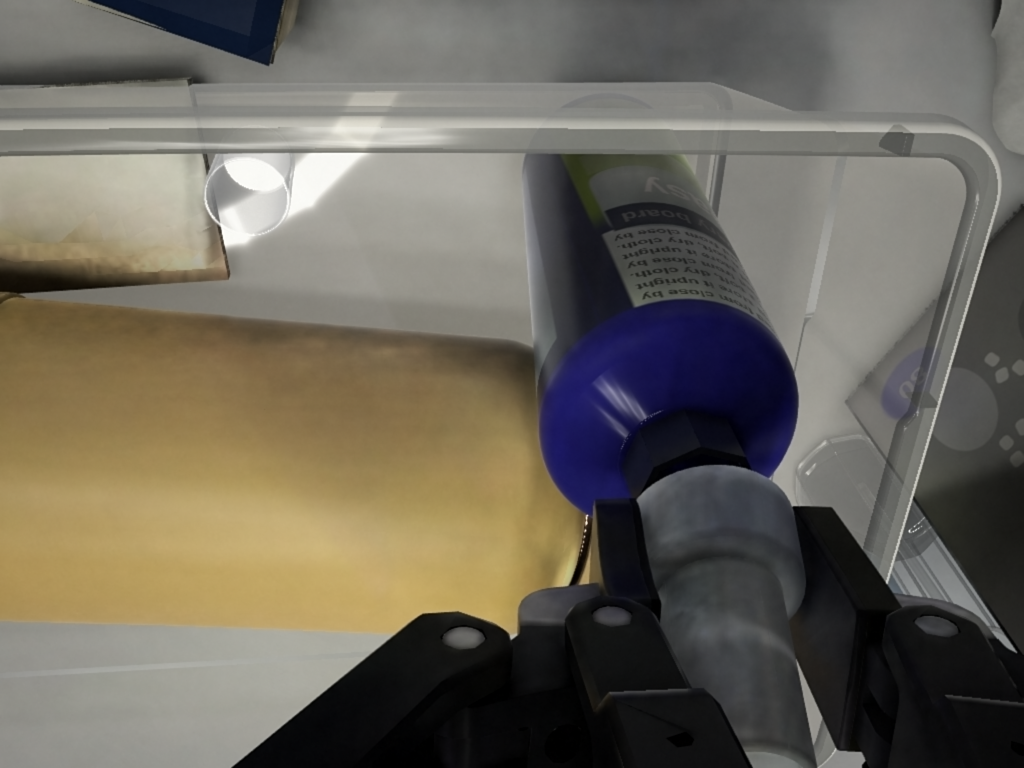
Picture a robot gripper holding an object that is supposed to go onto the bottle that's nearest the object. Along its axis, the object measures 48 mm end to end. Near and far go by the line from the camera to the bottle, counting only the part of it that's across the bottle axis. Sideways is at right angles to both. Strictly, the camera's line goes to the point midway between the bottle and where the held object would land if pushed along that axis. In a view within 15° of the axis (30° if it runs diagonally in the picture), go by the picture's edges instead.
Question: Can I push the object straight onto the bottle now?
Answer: No. Swing the object's rear end 8.4 deg right, pivoting on its leading end. Move the object 2.4 mm away from the camera. Then slide it straight on.

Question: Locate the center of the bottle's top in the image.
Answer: (698, 499)

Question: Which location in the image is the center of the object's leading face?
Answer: (708, 527)

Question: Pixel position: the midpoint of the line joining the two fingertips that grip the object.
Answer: (705, 554)

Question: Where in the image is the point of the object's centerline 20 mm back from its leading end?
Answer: (726, 620)

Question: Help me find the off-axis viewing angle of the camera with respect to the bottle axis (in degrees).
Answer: 42.0 deg

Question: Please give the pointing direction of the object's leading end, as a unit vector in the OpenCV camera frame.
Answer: [0.02, -0.59, 0.81]

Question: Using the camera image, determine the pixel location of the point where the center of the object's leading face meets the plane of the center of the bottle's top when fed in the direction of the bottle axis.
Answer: (692, 490)
